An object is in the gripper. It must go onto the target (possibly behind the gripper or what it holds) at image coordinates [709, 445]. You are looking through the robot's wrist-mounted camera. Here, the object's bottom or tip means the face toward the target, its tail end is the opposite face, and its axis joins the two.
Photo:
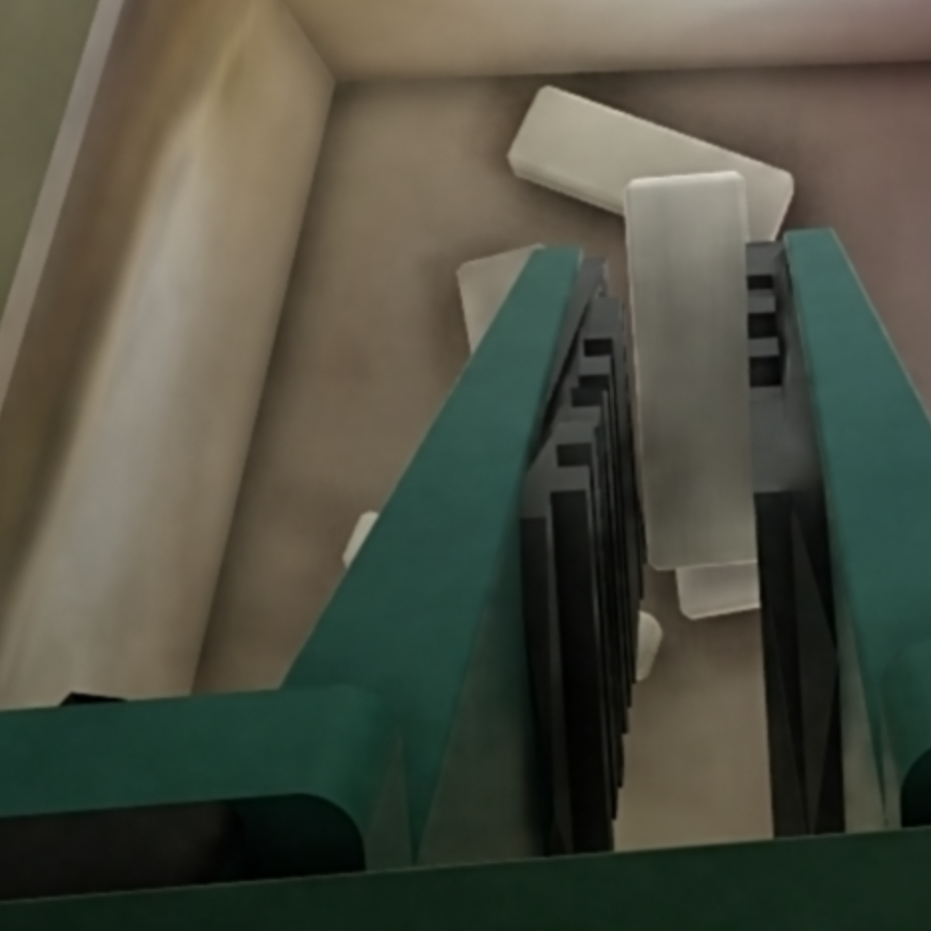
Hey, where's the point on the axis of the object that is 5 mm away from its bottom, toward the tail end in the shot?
x=696, y=368

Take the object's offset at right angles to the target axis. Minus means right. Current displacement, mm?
-0.9 mm

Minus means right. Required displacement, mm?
0.9 mm

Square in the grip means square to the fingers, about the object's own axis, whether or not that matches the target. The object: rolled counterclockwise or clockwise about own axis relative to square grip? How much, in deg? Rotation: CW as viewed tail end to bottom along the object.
1 degree counterclockwise

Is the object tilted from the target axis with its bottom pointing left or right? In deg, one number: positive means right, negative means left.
-2

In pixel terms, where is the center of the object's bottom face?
x=698, y=359

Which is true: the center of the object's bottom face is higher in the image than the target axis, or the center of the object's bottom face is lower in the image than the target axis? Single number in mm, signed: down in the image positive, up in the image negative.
-0.9

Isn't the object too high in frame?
Yes

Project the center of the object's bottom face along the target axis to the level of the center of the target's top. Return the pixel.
x=718, y=436

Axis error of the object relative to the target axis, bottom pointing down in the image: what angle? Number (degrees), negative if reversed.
-22

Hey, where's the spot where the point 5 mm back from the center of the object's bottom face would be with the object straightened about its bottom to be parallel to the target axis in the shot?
x=695, y=345

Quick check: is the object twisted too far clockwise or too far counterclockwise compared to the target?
clockwise

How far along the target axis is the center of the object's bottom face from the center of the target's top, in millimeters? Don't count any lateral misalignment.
Can't tell exactly when looking along the axis: about 25 to 44 mm. A side view would settle it.

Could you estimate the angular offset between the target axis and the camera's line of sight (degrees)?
11
